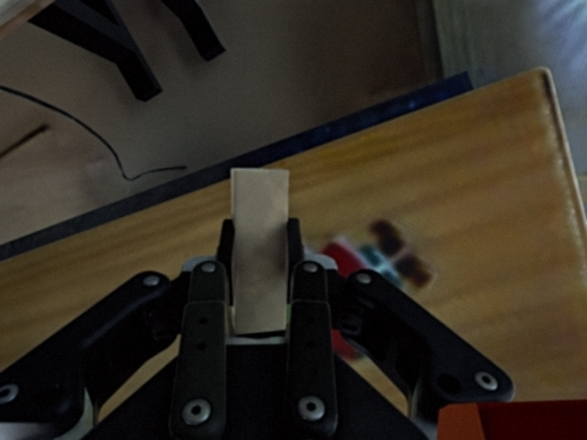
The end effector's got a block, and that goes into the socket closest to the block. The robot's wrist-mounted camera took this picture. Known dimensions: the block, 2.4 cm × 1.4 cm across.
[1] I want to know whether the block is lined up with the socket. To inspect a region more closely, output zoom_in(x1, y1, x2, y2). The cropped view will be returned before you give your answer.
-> zoom_in(110, 70, 400, 360)
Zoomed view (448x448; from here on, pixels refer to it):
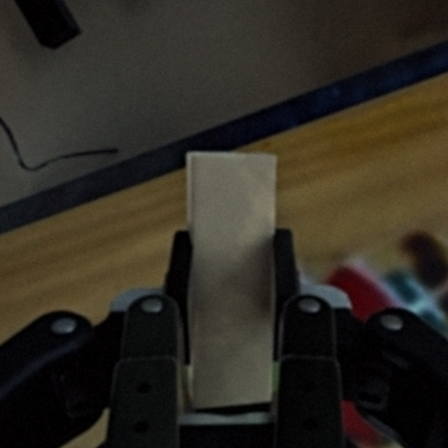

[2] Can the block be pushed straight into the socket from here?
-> No. Roll the block 18° clockwise, as seen from its back end. Then slide it straight in.

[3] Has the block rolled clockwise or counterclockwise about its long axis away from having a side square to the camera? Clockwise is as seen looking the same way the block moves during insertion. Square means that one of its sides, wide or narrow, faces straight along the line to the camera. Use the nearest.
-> counterclockwise

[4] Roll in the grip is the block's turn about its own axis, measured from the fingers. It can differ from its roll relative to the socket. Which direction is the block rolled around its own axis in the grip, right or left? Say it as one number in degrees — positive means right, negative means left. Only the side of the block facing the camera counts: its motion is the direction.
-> 11

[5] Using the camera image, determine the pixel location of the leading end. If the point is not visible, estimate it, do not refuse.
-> [229, 395]

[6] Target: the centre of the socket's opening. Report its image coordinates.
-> [230, 402]

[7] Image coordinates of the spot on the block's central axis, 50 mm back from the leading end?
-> [230, 238]

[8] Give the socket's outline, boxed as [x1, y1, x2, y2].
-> [184, 390, 272, 415]

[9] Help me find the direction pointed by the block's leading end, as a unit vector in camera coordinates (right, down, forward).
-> [-0.02, 0.99, 0.17]

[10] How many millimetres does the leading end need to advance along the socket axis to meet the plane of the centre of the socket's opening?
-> 2 mm

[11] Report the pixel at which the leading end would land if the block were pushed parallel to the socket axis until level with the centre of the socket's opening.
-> [229, 403]

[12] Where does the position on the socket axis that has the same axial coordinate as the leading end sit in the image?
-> [230, 395]
